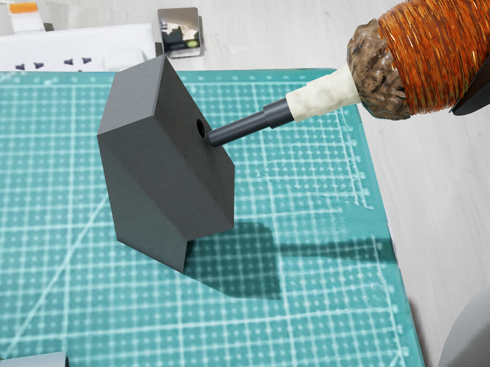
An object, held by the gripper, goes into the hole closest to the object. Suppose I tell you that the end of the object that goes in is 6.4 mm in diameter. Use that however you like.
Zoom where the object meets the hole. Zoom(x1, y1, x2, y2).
zoom(190, 90, 300, 200)
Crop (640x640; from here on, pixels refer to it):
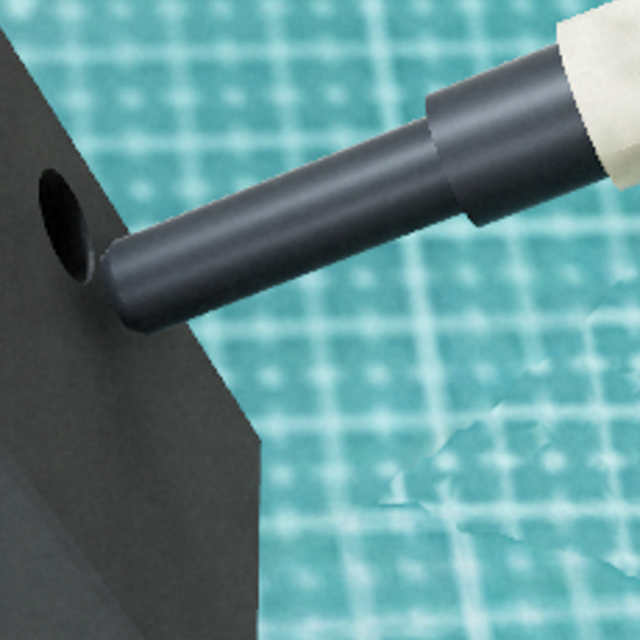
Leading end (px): (119, 293)
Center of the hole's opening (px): (66, 225)
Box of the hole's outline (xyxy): [38, 168, 93, 283]
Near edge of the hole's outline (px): (46, 231)
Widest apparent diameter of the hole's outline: 121 px
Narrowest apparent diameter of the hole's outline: 40 px
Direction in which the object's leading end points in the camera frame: [-0.91, 0.33, 0.26]
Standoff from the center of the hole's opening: 1.7 mm
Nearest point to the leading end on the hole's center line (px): (91, 217)
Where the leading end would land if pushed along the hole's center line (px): (95, 301)
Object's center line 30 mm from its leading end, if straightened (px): (566, 146)
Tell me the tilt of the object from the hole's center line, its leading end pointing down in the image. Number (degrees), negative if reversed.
+3
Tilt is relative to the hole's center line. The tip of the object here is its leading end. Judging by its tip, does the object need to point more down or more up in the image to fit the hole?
up
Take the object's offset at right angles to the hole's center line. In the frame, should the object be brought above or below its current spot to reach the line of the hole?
Above
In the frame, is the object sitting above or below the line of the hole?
Below
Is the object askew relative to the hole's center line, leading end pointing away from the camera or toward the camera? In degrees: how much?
Toward, 2°
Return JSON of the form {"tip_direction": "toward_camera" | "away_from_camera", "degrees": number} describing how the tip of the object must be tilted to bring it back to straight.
{"tip_direction": "away_from_camera", "degrees": 2}
